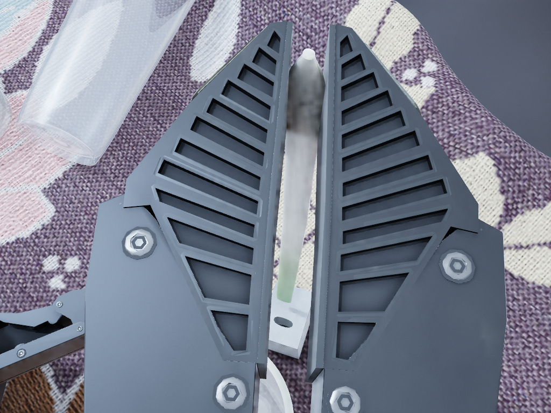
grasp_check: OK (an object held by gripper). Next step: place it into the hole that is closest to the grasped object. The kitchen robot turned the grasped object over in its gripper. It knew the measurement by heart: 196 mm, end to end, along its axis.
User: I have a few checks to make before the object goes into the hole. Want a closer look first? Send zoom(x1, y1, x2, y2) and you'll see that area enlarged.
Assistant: zoom(220, 260, 320, 360)
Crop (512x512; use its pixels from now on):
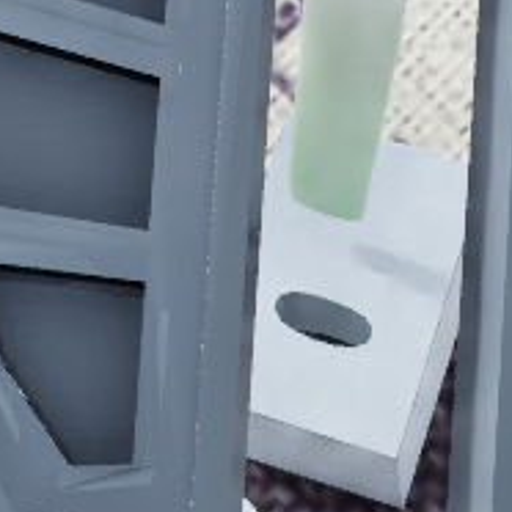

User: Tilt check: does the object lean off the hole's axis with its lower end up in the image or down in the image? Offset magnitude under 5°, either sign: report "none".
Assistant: none

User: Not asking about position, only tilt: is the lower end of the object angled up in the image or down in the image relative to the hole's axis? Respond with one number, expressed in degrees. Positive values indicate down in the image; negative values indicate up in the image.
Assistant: 0

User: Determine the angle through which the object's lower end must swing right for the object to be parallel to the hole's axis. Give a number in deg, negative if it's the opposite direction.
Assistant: +4

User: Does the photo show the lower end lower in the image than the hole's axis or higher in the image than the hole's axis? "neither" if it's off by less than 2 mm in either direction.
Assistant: higher

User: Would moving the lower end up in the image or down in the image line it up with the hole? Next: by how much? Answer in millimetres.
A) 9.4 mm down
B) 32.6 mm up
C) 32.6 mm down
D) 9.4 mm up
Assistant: A
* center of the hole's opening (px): (323, 320)
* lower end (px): (324, 206)
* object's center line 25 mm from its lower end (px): (331, 145)
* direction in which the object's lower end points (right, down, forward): [-0.01, 0.40, 0.92]

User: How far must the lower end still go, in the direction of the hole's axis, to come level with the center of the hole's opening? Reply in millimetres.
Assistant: Can't tell exactly when looking along the axis: roughly 7 to 37 mm. A side view would help.
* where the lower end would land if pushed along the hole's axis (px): (329, 233)
